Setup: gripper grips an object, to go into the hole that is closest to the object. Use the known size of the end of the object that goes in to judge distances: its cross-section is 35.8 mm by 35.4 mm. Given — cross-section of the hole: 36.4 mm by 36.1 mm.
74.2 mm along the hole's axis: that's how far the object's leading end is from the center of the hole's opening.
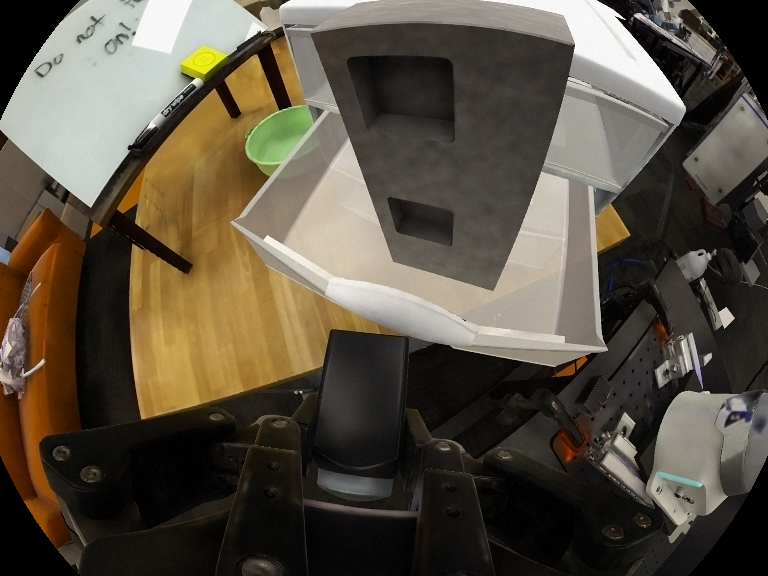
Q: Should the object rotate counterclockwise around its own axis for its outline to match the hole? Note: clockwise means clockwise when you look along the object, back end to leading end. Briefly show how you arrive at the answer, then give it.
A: Across its leading end, its midline runs from (335,344) to (407,352)
Matched to the hole, that would run from (336,346) to (407,350)
So it's rolled about 6° clockwise
Final answer: Yes
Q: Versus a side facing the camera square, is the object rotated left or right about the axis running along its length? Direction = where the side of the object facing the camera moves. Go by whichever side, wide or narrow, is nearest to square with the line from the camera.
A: Left
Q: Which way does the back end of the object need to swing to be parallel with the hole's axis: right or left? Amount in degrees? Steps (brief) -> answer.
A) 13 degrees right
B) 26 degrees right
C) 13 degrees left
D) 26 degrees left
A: Leading end at (370,348)
50 mm back along its center line: (355,452)
If it were straight, that would be at (332,442)
The difference has a component of 24.4 px right
At about 2.22 px/mm, that's 24.4 / 2.22 = 11.0 mm
Its back end leans asin(11.0 / 50) = 13° that way, so its leading end points left
Final answer: C
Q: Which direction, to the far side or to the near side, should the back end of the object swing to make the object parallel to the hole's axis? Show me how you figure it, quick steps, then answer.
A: If it were straight, the object would be seen about 86° from end-on
It's seen about 67° from end-on
Its back end leans 86 - 67 = 19° to the near side, so its leading end points to the far side
Final answer: Far side
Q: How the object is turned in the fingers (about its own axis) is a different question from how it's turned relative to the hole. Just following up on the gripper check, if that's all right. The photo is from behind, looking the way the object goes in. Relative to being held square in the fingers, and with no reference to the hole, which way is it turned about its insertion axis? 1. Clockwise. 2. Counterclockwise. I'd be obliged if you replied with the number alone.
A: 2
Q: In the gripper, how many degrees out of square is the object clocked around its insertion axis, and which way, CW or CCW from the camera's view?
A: 8° CCW
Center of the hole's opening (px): (421,222)
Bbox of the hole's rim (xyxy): [386, 196, 453, 247]
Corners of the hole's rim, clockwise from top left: (386,196), (453,211), (452,247), (396,232)
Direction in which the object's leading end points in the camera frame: [0.11, -0.81, 0.58]
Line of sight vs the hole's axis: 59 degrees
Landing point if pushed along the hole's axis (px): (421,223)
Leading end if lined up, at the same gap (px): (370,348)
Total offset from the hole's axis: 0.3 mm
